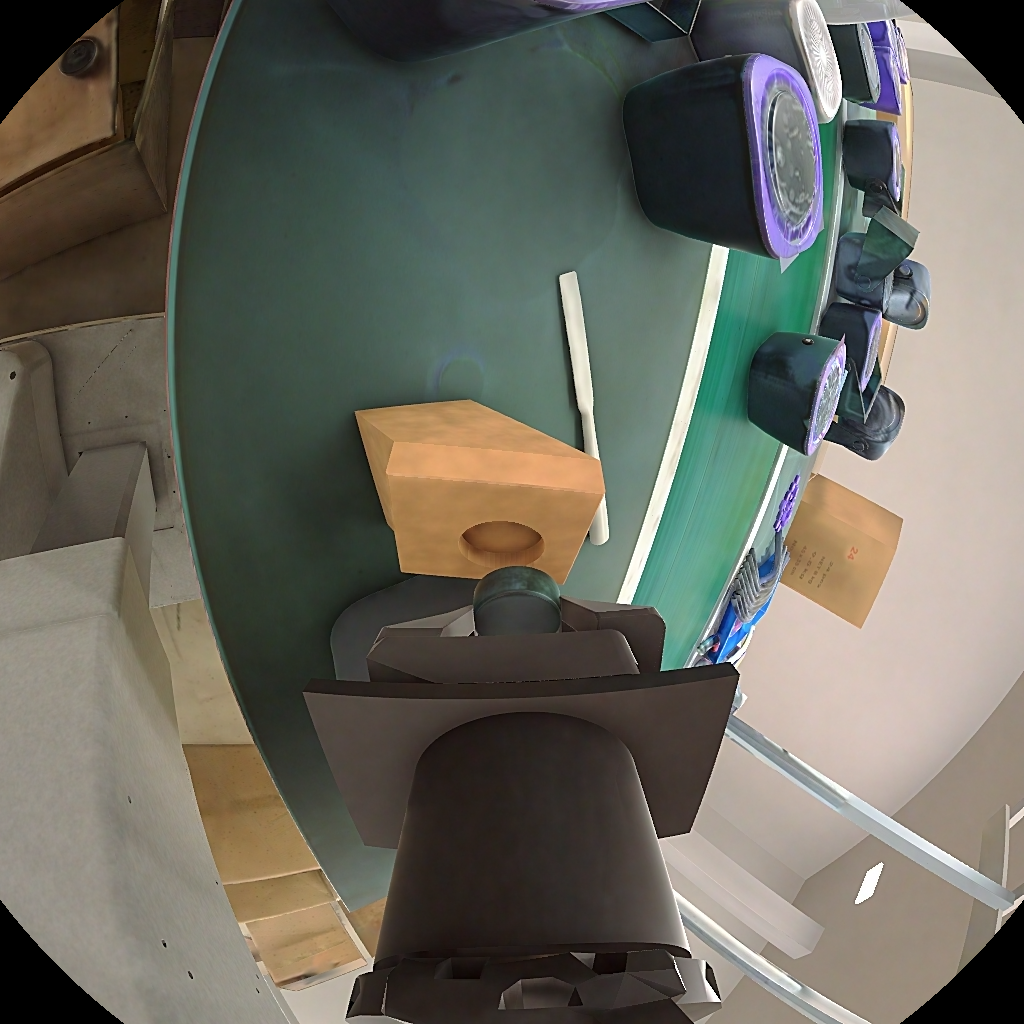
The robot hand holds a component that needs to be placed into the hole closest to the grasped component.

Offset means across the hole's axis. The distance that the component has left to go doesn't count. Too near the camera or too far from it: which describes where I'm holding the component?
Too far from it.
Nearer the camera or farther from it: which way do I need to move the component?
Nearer the camera.
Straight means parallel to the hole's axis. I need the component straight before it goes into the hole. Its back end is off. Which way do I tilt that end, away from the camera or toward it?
Away from the camera.
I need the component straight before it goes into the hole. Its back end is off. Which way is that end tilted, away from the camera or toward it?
Toward the camera.
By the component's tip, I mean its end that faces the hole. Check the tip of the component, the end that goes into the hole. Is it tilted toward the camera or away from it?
Away from it
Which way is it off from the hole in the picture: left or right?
Right
